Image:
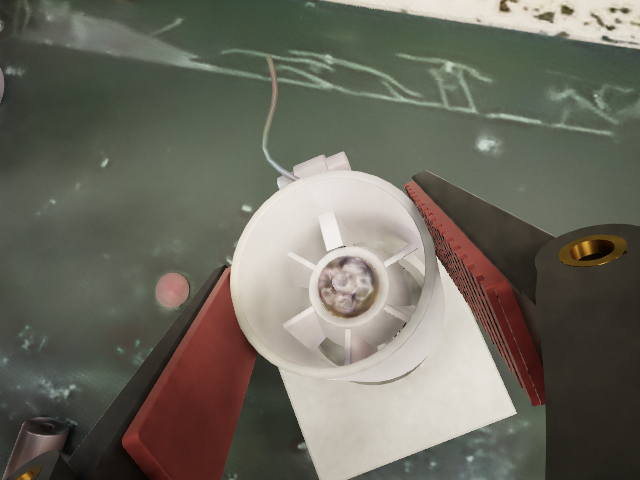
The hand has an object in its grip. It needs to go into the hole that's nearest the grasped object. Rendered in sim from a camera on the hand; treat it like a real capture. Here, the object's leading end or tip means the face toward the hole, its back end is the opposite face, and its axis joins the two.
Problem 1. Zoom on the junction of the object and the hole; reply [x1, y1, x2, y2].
[220, 160, 540, 480]
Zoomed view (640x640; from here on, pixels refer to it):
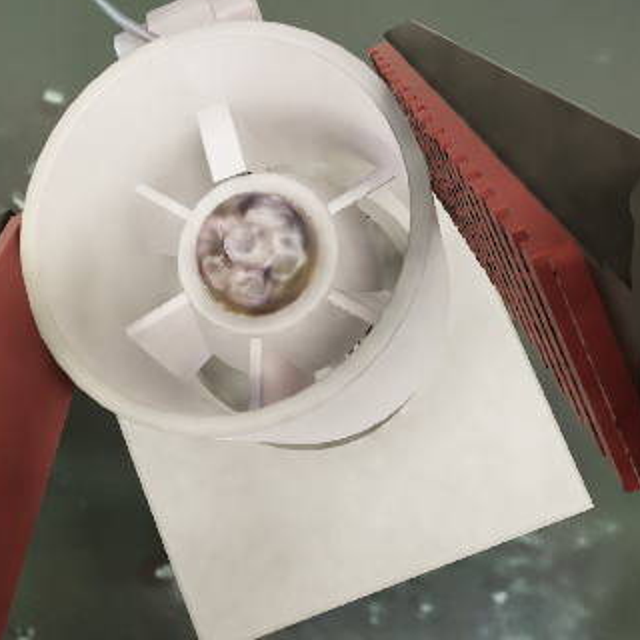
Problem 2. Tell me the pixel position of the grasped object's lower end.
(297, 289)
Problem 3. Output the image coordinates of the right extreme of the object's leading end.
(450, 282)
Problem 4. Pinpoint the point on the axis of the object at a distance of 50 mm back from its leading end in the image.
(221, 221)
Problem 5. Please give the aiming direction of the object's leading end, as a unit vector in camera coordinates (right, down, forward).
[0.32, 0.32, 0.89]
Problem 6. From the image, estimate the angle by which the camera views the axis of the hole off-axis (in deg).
4 degrees
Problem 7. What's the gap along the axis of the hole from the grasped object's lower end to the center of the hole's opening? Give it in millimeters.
Unclear when looking along the axis: roughly 11 to 31 mm. A look from the side would help.
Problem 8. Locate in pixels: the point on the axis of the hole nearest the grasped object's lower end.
(305, 318)
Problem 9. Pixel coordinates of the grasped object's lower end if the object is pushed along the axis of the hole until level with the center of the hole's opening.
(294, 286)
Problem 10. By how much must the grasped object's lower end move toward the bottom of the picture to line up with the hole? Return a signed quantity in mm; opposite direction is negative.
+5.4
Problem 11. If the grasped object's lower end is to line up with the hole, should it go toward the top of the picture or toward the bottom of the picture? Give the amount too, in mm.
down, 5.4 mm
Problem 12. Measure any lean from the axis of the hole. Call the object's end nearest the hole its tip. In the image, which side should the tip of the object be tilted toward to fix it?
Left
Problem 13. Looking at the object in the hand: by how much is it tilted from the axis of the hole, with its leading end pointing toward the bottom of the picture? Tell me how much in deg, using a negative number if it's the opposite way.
+12
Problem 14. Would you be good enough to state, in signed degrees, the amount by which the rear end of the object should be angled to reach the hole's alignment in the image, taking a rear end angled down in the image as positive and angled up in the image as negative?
+12°
